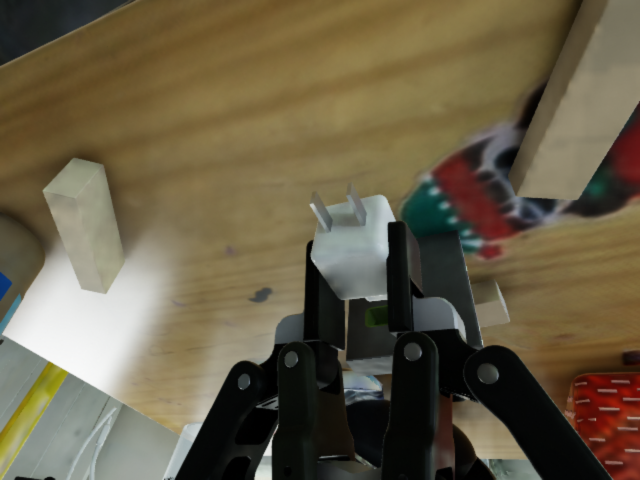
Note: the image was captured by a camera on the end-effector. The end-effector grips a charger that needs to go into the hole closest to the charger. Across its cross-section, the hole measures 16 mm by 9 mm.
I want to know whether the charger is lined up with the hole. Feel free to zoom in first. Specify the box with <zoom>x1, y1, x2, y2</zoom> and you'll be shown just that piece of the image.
<zoom>260, 210, 450, 400</zoom>
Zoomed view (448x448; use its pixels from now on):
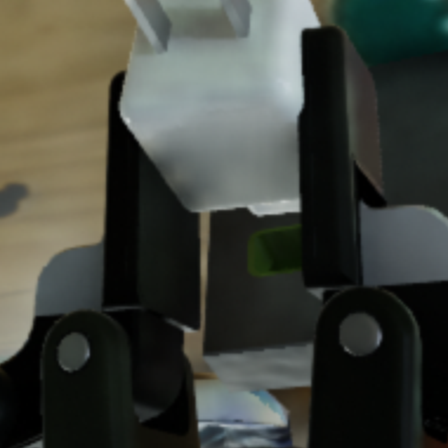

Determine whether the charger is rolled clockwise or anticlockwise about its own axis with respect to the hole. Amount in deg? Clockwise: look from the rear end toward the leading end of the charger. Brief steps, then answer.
Across its leading end, its midline runs from x=253, y=201 to x=335, y=192
Matched to the hole, that would run from x=253, y=204 to x=335, y=189
So it's rolled about 4° clockwise
Final answer: Clockwise, 4 degrees

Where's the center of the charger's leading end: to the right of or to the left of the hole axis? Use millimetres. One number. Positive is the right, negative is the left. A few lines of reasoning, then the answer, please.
Leading end at x=293, y=197, hole at x=293, y=248
Gap along the axis ≈ 17.0 mm
Pushed straight in, it lands at x=320, y=249
Its miss has a component of 22.8 px to the right
Scale that way ≈ 5.32 px/mm
Offset = 22.8 / 5.32 = 4.3 mm
Final answer: 4.3

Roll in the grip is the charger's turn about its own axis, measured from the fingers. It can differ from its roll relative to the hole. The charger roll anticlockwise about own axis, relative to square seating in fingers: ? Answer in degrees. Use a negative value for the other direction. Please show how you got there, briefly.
Across its leading end, its midline runs from x=253, y=201 to x=335, y=192
Square in the fingers, that would run from x=253, y=201 to x=335, y=192
So it's rolled about 0°
Final answer: 0

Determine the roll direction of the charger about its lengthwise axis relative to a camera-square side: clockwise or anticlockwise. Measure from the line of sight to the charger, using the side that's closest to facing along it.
Clockwise

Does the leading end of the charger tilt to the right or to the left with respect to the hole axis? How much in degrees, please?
Right, 1 degree

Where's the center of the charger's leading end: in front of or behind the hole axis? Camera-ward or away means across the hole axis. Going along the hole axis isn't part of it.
In front

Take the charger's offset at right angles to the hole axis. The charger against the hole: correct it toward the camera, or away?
away

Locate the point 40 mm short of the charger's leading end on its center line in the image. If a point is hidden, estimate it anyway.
x=211, y=44

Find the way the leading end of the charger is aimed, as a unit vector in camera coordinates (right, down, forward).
[0.41, 0.65, 0.64]
